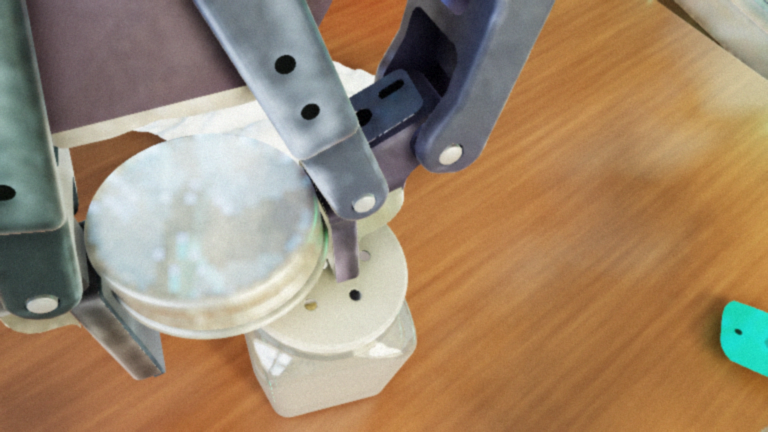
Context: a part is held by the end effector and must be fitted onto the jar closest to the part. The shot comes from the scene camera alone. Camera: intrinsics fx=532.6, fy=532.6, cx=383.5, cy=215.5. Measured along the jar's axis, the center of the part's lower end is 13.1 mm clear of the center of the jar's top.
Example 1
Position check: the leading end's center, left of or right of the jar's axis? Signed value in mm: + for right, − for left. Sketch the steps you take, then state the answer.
Leading end at [218, 241], jar at [320, 264]
Gap along the axis ≈ 13.1 mm
Pushed straight on, it lands at [226, 265]
Its miss has a component of 94.0 px left
Scale that way ≈ 4.31 px/mm
Offset = 94.0 / 4.31 = 21.8 mm
Answer: -21.8

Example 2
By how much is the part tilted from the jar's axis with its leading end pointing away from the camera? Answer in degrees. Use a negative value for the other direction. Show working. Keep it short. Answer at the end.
If it were straight, the part would be seen about 27° from end-on
It's seen about 40° from end-on
Its top leans 40 - 27 = 13° away from the camera, so its leading end points toward the camera
Answer: -13

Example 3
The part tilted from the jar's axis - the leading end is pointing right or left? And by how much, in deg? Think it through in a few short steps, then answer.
Leading end at [218, 241]
10 mm back along its center line: [206, 211]
If it were straight, that would be at [211, 219]
The difference has a component of 5.0 px left
At about 5.31 px/mm, that's 5.0 / 5.31 = 0.9 mm
Its top leans asin(0.9 / 10) = 5° that way, so its leading end points right
Answer: right, 5 deg

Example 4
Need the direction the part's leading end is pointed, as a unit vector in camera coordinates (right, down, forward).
[0.00, 0.64, 0.77]

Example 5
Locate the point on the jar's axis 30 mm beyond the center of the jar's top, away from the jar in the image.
[325, 202]

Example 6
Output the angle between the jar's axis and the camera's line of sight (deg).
23 deg
